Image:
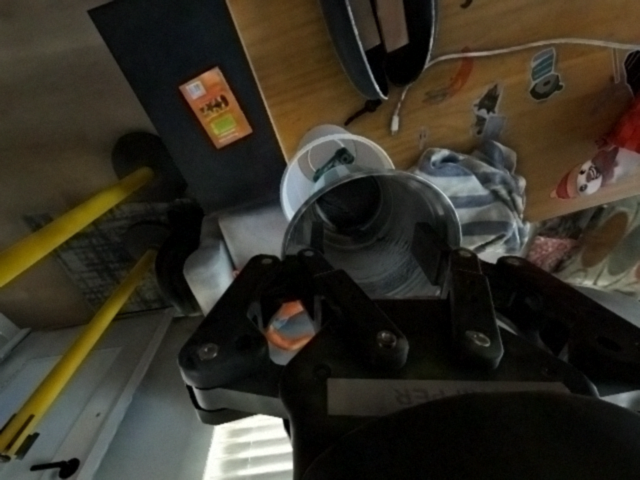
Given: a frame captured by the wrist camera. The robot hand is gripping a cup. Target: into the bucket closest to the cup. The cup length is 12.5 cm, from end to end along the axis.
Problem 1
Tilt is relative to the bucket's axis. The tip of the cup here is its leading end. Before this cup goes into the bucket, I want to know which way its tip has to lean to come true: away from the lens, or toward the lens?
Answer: Toward the lens
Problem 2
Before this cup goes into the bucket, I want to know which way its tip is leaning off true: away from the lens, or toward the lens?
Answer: Away from the lens
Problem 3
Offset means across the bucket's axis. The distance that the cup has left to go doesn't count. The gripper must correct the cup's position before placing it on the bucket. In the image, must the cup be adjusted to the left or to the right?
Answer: To the left
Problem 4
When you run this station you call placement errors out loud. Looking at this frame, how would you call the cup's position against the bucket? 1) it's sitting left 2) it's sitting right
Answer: 2
